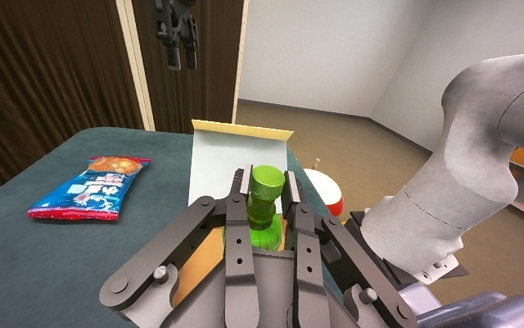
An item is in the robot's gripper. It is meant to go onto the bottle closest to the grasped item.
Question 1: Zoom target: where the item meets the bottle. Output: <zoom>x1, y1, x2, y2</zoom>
<zoom>200, 150, 300, 250</zoom>
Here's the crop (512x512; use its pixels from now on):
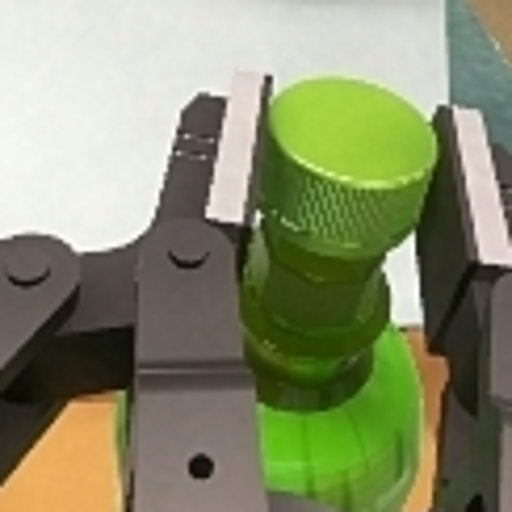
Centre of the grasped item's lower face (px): (334, 194)
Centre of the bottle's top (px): (324, 237)
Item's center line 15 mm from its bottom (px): (353, 129)
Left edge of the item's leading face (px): (253, 170)
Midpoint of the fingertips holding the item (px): (345, 152)
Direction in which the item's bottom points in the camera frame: [-0.19, 0.81, 0.55]
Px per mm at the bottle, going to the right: 5.3
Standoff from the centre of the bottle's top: 12.6 mm
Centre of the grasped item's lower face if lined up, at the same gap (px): (338, 188)
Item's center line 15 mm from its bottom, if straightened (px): (353, 130)
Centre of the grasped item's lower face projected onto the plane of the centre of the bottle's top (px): (320, 243)
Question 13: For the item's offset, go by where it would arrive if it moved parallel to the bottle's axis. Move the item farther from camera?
Yes
